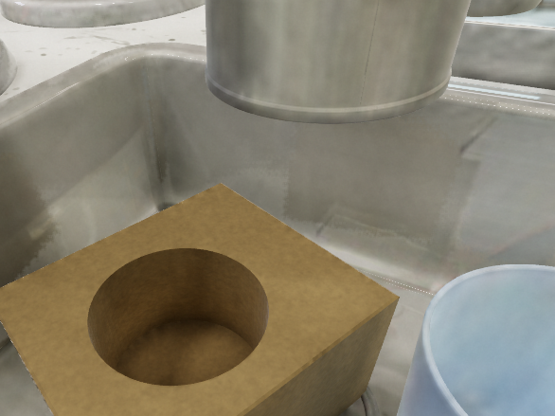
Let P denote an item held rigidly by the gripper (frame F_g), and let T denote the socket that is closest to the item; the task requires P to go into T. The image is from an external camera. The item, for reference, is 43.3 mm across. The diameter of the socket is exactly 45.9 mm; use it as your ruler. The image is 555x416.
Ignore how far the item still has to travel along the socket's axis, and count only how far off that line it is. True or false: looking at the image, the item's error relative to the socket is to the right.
True
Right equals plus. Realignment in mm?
-30.5 mm
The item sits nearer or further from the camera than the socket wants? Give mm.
Further, 12.1 mm.
